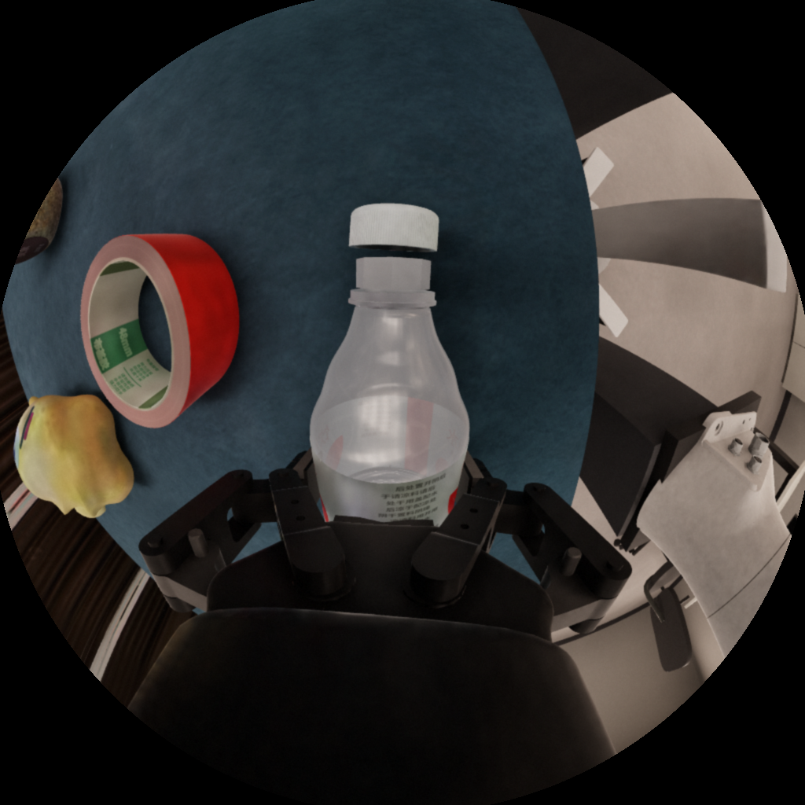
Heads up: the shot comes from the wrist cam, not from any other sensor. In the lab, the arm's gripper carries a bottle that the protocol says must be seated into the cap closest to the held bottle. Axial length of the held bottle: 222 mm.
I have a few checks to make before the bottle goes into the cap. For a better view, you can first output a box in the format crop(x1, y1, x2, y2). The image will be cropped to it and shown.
crop(300, 220, 540, 460)
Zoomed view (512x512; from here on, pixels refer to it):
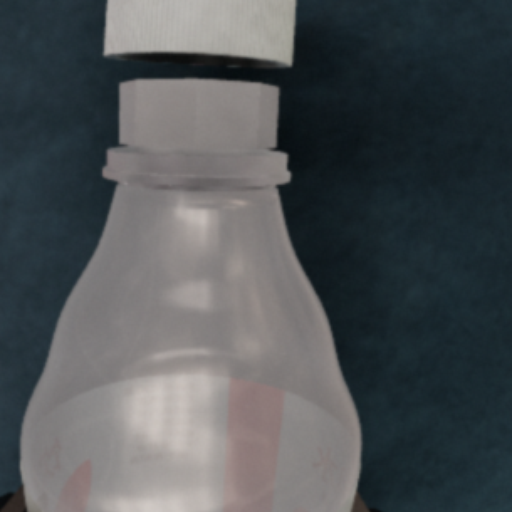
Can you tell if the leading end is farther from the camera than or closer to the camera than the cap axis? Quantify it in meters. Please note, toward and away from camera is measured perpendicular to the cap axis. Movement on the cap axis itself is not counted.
Hard to tell from this view: somewhere between 0.0140 m closer and 0.0060 m farther. A closer look or another angle would help.
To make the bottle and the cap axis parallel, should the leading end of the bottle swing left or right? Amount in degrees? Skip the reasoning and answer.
right, 1°
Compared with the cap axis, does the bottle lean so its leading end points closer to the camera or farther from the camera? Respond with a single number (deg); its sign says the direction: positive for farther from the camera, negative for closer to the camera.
1
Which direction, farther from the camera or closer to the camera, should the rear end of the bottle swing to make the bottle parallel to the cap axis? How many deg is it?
farther, 1°
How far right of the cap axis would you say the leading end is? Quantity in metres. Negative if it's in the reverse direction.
0.0005
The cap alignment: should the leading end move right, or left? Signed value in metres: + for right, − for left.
-0.0005
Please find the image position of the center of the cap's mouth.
(197,59)
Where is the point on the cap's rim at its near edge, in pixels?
(198,53)
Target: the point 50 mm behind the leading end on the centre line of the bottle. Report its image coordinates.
(191,357)
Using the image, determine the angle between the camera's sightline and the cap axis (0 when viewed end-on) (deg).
86°
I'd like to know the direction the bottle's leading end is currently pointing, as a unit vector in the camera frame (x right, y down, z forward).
[0.04, -0.90, -0.44]
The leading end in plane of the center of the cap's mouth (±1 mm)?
no
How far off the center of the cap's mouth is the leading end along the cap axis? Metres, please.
0.0042 m
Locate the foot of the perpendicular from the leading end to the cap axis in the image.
(196,83)
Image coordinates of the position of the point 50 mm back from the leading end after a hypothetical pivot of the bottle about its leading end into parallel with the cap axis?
(184,354)
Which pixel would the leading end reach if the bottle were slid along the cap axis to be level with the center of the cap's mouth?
(200,58)
